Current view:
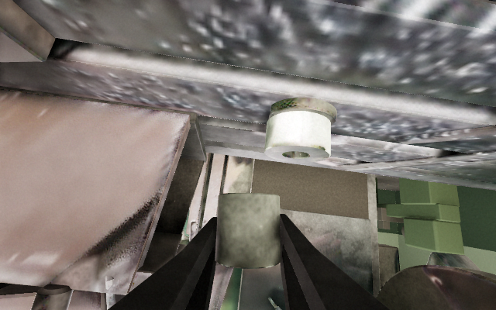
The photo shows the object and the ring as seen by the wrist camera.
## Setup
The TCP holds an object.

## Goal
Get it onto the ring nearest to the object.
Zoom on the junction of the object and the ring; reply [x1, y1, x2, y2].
[100, 50, 360, 310]
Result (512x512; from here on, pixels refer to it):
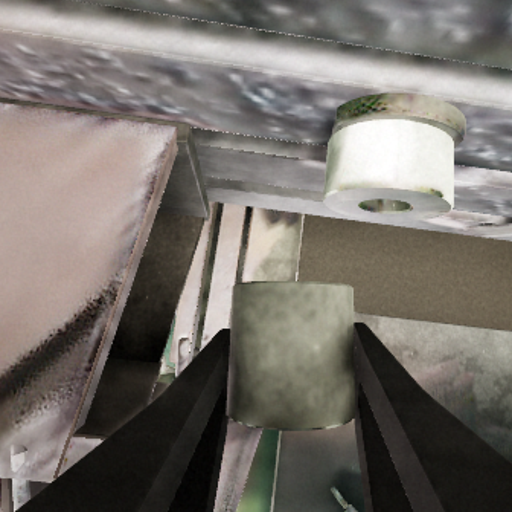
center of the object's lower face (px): (292, 285)
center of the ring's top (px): (385, 206)
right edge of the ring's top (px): (451, 212)
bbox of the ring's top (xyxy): [322, 187, 452, 221]
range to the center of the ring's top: 12.9 cm
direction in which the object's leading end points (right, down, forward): [0.02, -0.96, 0.26]
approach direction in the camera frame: [0.11, -0.96, 0.25]
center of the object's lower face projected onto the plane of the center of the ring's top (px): (303, 190)
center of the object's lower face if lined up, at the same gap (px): (380, 297)

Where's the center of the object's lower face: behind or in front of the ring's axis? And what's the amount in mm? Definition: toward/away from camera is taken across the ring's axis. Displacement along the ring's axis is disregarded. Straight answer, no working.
in front, 11 mm

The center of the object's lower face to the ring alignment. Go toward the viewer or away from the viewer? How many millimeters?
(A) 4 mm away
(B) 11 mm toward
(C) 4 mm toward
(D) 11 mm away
D

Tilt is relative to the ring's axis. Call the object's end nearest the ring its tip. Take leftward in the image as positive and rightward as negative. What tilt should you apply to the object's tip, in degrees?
-6°

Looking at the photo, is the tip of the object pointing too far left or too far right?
It's pointing too far left.

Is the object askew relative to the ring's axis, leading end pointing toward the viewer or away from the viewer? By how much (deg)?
0°
